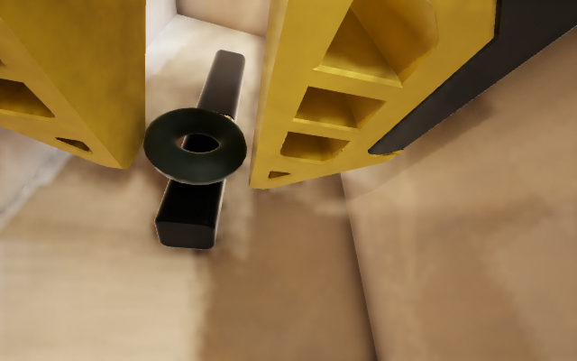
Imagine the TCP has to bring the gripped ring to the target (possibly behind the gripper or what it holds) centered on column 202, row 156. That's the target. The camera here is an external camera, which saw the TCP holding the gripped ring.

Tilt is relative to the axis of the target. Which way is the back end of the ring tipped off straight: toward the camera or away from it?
The back end is tipped away from the camera.

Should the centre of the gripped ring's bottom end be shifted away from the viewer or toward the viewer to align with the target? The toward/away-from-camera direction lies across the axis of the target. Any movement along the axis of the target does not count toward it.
away

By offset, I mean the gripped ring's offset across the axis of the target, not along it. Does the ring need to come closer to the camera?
No.

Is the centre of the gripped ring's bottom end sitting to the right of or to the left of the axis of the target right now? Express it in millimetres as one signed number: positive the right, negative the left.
-1.0

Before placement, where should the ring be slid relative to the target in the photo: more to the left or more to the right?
It should be slid more to the right.
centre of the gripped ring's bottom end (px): (198, 152)
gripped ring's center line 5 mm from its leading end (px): (198, 138)
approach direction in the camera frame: [-0.23, 0.66, 0.72]
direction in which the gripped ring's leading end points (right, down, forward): [-0.23, 0.68, 0.70]
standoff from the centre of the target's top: 4.6 mm
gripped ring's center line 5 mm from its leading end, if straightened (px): (197, 138)
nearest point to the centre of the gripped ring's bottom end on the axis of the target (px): (201, 145)
